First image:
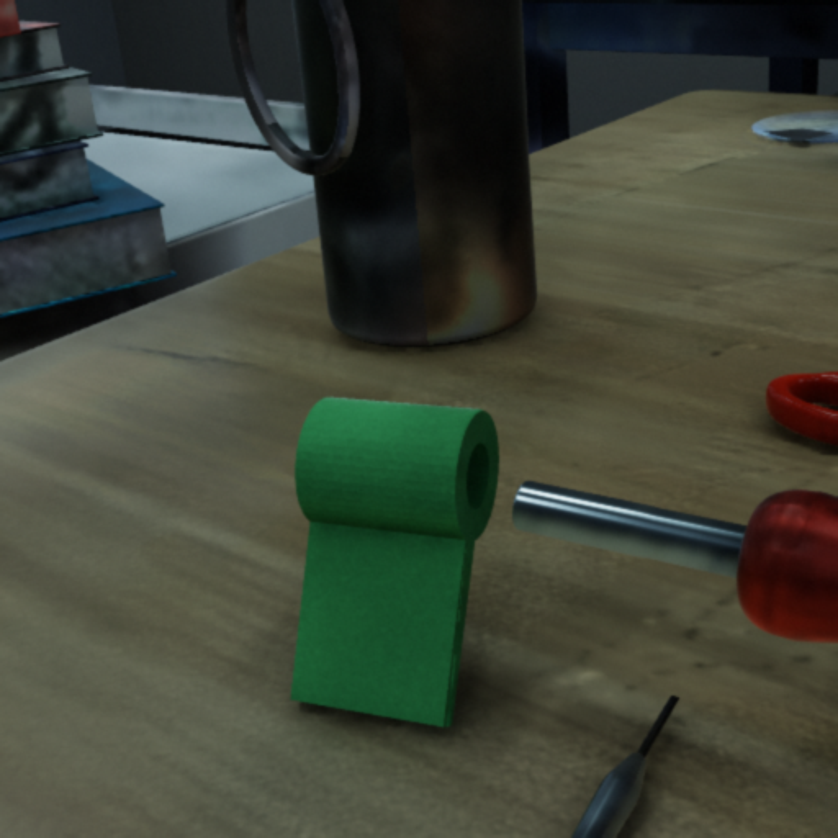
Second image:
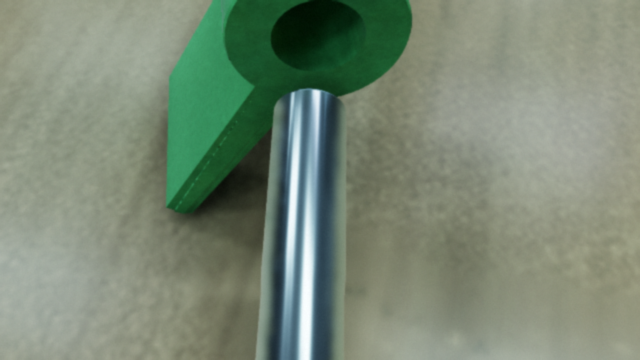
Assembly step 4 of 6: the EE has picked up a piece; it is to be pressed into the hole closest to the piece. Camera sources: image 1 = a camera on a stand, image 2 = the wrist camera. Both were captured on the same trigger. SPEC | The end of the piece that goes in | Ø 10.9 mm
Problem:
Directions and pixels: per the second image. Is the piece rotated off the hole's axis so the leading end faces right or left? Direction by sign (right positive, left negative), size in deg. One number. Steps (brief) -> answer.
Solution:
Leading end at (310, 110)
30 mm back along its center line: (303, 299)
If it were straight, that would be at (335, 294)
The difference has a component of 31.9 px left
At about 8.07 px/mm, that's 31.9 / 8.07 = 4.0 mm
Its back end leans asin(4.0 / 30) = 8° that way, so its leading end points right
So: 8

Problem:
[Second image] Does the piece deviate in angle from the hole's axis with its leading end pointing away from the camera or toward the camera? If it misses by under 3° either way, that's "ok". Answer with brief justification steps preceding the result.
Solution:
If it were straight, the piece would be seen about 49° from end-on
It's seen about 51° from end-on
Its back end leans 51 - 49 = 2° away from the camera, so its leading end points toward the camera
So: ok

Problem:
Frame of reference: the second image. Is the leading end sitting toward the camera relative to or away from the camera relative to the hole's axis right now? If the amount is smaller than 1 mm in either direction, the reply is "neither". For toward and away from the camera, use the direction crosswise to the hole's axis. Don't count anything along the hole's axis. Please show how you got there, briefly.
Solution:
The second image: leading end at (310, 110), hole at (318, 37)
The first image: leading end at (522, 505), hole at (478, 476)
Let g be the gap along the axis, d the offset away from the second image's camera, and s the offset to the right in the second image
s ≈ -2.8 mm
In the second image it looks 10.3 mm out along the axis: 0.69 g + 0.72 d + 0.01 s = 10.3
In the first image it looks 5.2 mm across the axis (down is positive): 0.81 d - 0.58 s = 5.2
Solving: g = 10.4 mm, d = 4.4 mm
So: Away

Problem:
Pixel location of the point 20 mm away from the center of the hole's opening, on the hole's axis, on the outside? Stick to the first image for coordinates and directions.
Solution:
(568, 485)

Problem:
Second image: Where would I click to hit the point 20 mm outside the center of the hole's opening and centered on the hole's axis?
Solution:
(334, 140)

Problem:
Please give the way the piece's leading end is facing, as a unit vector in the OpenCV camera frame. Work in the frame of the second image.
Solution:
[0.02, -0.84, 0.54]

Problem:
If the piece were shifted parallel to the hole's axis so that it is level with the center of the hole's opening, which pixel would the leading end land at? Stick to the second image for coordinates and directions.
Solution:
(303, 60)

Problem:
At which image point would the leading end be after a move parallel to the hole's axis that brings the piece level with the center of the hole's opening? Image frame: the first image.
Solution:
(476, 500)

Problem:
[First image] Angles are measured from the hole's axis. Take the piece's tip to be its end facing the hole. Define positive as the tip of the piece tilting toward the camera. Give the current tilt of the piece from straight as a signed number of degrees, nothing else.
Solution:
-5
